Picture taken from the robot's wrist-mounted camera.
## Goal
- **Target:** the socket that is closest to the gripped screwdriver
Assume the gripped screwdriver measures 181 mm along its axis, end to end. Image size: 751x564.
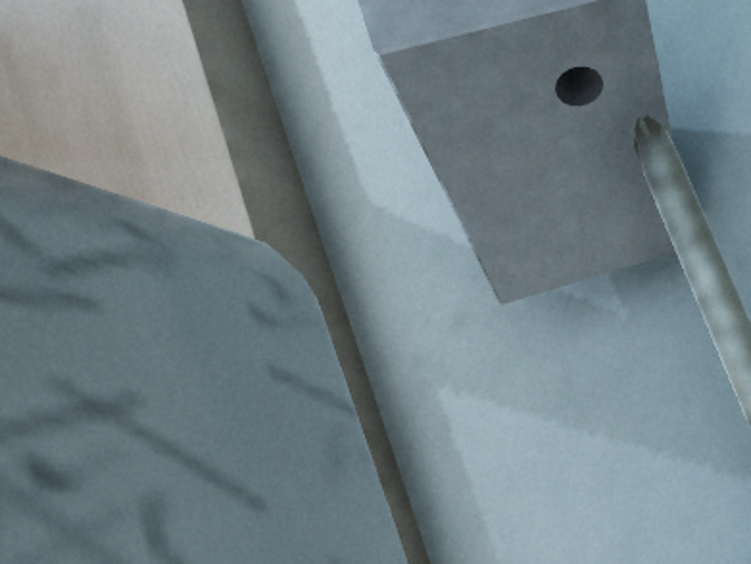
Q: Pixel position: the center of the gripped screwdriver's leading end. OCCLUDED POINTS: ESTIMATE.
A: [642, 119]
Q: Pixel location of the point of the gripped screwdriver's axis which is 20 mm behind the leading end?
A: [691, 236]
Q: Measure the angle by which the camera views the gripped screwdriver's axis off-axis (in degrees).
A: 46.6
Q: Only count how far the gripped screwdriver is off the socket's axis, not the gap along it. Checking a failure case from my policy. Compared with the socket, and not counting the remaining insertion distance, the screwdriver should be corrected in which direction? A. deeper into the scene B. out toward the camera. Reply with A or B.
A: B
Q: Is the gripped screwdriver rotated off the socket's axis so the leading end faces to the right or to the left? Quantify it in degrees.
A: 0.0 degrees
